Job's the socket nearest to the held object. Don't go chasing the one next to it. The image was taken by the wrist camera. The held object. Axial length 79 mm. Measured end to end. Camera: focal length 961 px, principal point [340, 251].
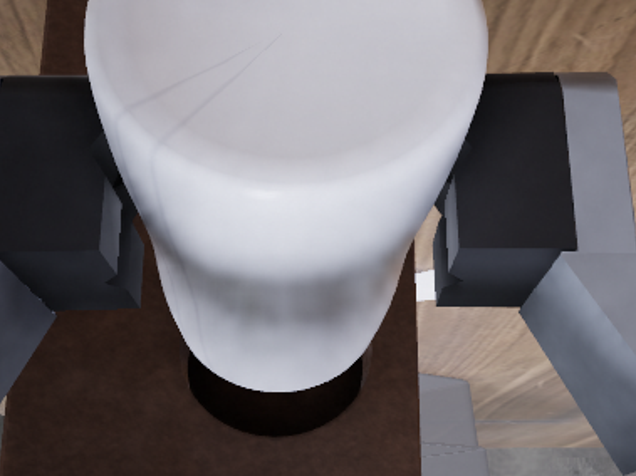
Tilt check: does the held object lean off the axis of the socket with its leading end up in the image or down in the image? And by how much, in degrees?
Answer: 0.7° down
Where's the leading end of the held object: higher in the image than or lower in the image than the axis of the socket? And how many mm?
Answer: 3 mm higher
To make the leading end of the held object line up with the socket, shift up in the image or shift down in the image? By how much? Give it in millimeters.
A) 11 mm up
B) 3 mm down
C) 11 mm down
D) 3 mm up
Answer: B
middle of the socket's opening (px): [276, 347]
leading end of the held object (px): [278, 301]
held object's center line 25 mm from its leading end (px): [280, 249]
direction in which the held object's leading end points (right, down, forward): [-0.07, 0.32, 0.95]
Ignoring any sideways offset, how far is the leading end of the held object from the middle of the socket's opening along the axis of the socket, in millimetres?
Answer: Hard to tell when looking along the axis: probably 15 to 33 mm. A side view would help.
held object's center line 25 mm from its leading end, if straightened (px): [280, 251]
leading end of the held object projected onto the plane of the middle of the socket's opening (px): [277, 328]
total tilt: 0.7°
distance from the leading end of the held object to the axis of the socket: 3 mm
